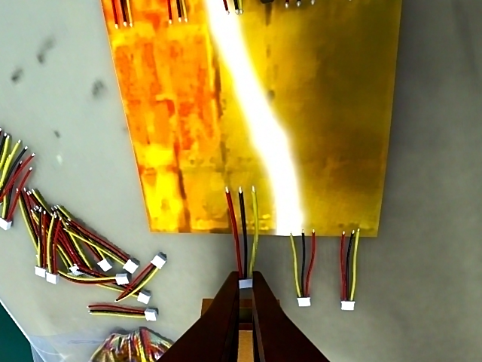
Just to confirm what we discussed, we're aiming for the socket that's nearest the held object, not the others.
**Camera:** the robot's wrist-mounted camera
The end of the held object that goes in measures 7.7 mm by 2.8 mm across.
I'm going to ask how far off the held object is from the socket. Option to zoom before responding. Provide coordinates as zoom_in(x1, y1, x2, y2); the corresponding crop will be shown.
zoom_in(170, 200, 310, 340)
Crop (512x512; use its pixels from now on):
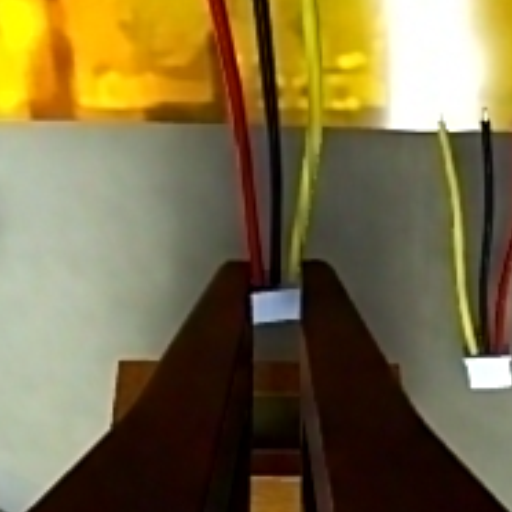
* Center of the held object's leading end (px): (274, 312)
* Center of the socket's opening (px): (267, 422)
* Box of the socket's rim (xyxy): [220, 395, 315, 449]
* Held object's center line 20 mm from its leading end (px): (277, 201)
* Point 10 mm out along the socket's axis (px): (270, 376)
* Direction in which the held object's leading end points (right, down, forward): [-0.01, 0.78, 0.62]
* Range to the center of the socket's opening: 13.1 cm
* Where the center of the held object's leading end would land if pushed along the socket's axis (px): (269, 382)
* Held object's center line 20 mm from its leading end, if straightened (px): (281, 197)

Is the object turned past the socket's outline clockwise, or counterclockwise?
counterclockwise

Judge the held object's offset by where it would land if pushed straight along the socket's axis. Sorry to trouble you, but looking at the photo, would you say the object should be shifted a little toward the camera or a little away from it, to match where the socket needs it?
toward

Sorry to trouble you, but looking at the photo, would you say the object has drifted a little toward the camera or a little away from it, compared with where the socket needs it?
away

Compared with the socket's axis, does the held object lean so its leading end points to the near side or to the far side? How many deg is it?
1° to the far side

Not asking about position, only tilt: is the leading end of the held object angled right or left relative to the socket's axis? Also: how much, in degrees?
1° right

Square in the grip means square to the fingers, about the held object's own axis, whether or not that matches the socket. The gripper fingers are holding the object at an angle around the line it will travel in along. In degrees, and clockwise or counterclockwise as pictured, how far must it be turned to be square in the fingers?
9 degrees, clockwise

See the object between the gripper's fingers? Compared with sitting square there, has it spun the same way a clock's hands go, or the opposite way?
It has spun the opposite way to a clock's hands, by 9°.
